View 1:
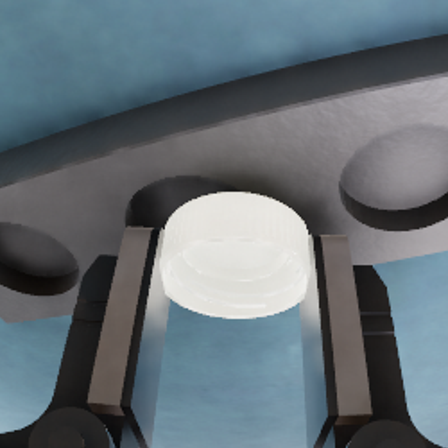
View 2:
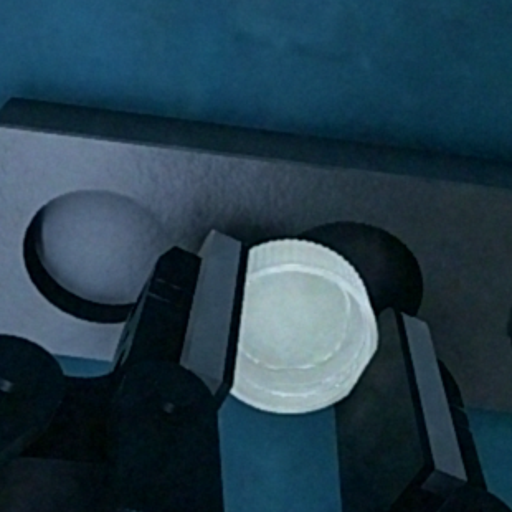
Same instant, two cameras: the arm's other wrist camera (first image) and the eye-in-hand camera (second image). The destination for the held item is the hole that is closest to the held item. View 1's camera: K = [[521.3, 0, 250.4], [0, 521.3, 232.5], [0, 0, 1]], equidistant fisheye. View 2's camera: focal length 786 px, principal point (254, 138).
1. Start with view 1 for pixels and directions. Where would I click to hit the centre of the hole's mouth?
(193, 226)
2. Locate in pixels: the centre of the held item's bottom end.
(236, 236)
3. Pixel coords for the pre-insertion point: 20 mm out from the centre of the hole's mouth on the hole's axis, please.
(185, 304)
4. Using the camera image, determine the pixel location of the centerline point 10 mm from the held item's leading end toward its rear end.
(234, 279)
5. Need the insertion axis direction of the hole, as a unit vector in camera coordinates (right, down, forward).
[0.01, -0.75, 0.66]
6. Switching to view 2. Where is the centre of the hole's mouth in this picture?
(344, 290)
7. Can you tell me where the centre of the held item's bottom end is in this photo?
(288, 308)
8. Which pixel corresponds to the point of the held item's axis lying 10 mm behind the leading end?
(290, 338)
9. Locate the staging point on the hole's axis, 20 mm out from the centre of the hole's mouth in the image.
(350, 358)
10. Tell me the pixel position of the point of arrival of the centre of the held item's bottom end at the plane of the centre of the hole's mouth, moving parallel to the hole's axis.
(288, 288)
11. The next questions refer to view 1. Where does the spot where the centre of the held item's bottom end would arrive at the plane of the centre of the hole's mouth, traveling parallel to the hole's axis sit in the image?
(237, 213)
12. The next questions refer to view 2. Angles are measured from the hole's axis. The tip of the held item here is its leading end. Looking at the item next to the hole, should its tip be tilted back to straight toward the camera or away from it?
Its tip should be tilted back toward the camera.
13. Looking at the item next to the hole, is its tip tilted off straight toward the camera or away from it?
Its tip is tilted off away from the camera.
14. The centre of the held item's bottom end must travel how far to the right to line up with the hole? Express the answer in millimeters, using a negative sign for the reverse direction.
+10.5
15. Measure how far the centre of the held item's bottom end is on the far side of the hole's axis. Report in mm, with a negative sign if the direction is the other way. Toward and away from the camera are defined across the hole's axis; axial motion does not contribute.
-0.8
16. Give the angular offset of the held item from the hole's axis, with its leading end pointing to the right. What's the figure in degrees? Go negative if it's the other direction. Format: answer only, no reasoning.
-2.6
